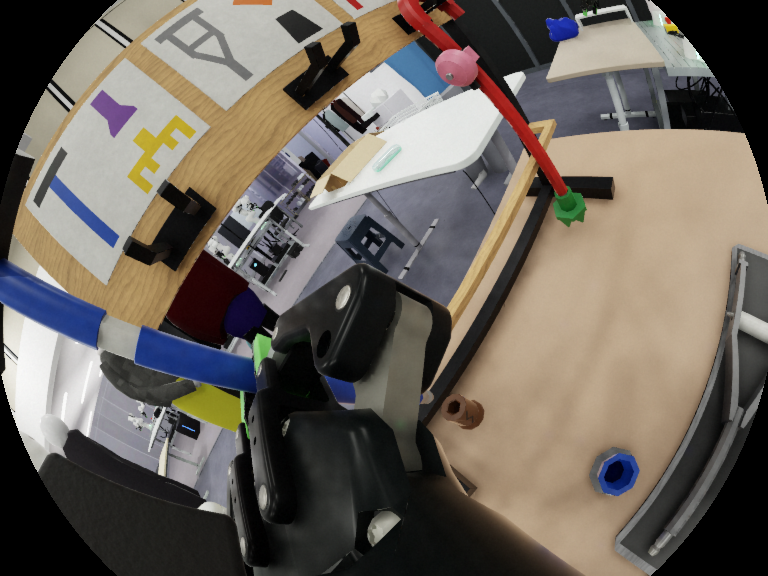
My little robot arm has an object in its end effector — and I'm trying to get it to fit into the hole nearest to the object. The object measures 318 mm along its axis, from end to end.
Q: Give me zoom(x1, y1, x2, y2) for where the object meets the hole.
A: zoom(400, 340, 500, 440)
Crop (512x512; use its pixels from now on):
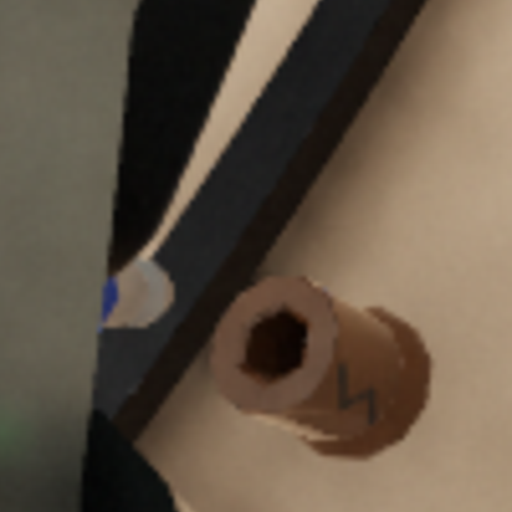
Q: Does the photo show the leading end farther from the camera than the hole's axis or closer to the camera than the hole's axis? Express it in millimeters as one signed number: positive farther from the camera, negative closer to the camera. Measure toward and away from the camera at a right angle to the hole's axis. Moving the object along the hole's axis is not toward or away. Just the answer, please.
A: 4.1
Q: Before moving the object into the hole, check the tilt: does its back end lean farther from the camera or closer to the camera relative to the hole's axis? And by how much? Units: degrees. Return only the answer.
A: Closer, 8°
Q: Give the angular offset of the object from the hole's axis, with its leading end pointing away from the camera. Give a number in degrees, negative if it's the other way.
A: 8
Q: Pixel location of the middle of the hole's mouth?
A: x=270, y=342
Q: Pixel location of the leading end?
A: x=153, y=292
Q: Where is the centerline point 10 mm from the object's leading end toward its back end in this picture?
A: x=122, y=291
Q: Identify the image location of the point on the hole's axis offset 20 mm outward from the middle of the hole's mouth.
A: x=218, y=318
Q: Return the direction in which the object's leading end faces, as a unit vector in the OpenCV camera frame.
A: [0.65, 0.34, 0.68]
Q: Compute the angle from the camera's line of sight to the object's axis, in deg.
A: 32°
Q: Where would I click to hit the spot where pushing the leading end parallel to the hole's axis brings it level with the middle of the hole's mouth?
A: x=252, y=338
